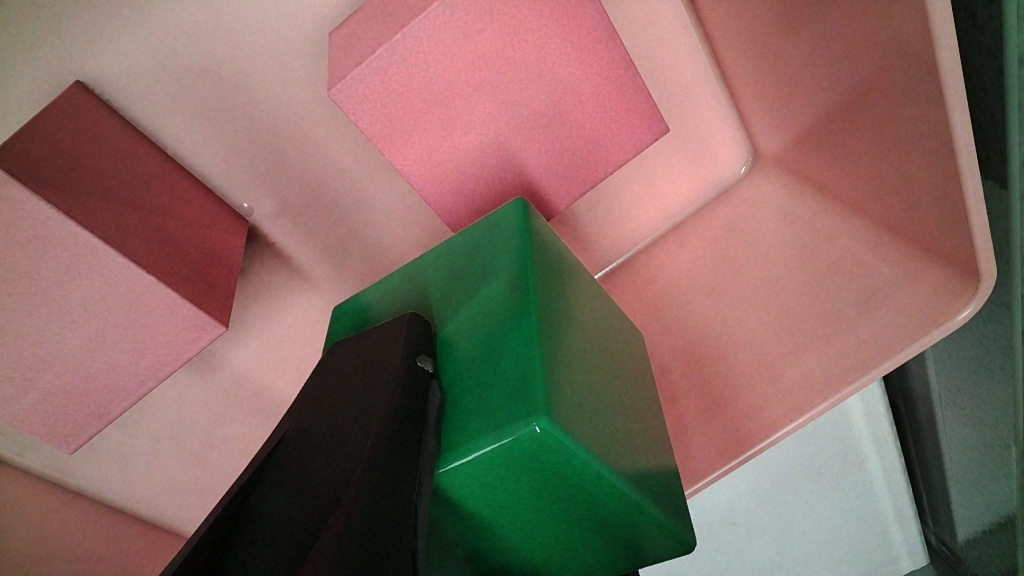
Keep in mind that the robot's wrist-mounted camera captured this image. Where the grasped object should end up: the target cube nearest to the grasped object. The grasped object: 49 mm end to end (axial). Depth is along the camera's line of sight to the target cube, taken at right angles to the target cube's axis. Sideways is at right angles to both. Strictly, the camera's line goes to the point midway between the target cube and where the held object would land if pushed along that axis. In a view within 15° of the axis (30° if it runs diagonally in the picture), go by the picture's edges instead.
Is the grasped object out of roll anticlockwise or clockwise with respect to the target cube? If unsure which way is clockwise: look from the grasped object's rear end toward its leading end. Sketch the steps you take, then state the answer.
Across its leading end, its midline runs from (408, 363) to (590, 268)
Matched to the target cube, that would run from (406, 361) to (592, 271)
So it's rolled about 2° anticlockwise
Answer: Anticlockwise
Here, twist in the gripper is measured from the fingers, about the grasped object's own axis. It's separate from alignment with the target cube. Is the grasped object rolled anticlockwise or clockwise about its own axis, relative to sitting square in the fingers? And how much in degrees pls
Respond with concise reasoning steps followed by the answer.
Across its leading end, its midline runs from (408, 363) to (590, 268)
Square in the fingers, that would run from (406, 362) to (591, 270)
So it's rolled about 1° anticlockwise
Answer: 1 deg anticlockwise
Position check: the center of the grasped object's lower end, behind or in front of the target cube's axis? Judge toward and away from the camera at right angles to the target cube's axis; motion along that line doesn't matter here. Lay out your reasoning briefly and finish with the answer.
Leading end at (493, 319), target cube at (513, 115)
Gap along the axis ≈ 33.1 mm
Pushed straight on, it lands at (464, 243)
Its miss has a component of 89.8 px away from the viewer
Scale that way ≈ 3.68 px/mm
Offset = 89.8 / 3.68 = 24.4 mm
Answer: Behind
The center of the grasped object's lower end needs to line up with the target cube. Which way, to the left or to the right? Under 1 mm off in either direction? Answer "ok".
Right
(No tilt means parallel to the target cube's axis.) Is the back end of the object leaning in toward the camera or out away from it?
away
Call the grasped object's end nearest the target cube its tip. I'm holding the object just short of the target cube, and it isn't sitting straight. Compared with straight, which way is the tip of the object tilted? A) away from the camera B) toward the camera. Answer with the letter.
B
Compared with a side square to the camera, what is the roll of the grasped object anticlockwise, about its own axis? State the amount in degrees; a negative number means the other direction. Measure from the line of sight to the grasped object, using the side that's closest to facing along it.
35
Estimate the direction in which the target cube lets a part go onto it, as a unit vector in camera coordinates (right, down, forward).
[-0.25, -0.55, 0.80]
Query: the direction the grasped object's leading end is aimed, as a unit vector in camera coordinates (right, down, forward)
[-0.04, -0.70, 0.72]
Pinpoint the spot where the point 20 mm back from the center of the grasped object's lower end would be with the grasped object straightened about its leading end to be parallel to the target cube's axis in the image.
(517, 381)
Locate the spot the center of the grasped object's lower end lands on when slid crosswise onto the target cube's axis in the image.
(557, 171)
